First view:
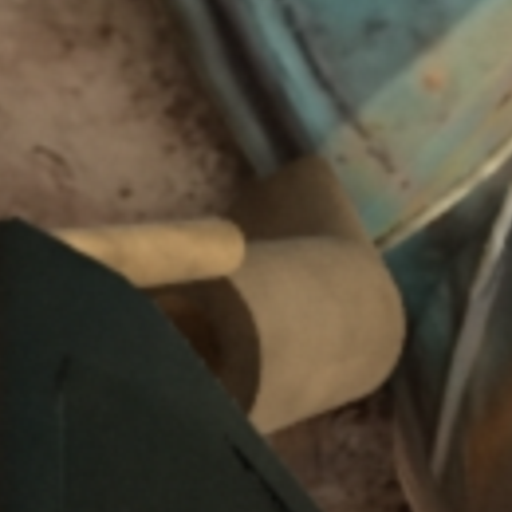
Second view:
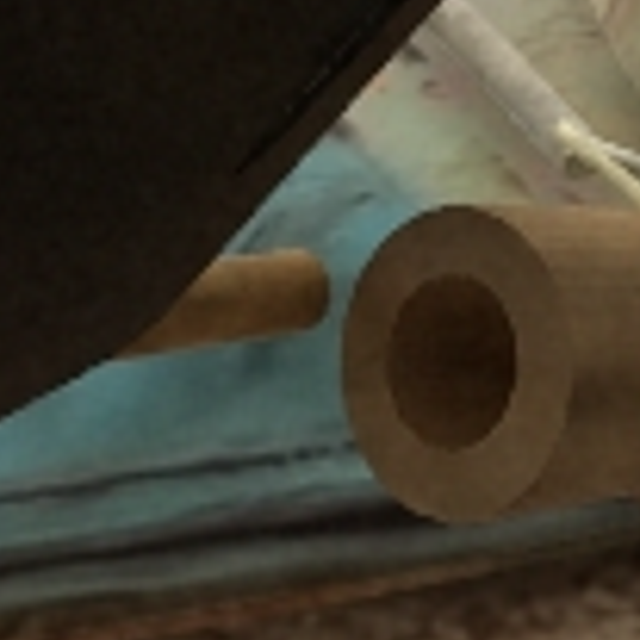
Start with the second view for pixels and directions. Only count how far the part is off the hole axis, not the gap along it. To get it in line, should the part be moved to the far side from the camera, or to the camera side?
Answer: To the camera side, 9.8 mm.
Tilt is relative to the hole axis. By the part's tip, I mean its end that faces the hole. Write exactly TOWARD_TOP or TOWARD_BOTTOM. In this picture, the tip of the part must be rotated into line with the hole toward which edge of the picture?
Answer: TOWARD_BOTTOM
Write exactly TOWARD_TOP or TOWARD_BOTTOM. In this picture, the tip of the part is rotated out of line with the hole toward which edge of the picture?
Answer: TOWARD_TOP
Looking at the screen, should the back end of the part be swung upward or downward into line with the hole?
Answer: upward
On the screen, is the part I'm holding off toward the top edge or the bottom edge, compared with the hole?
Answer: top
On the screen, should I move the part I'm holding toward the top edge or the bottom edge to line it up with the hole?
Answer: bottom
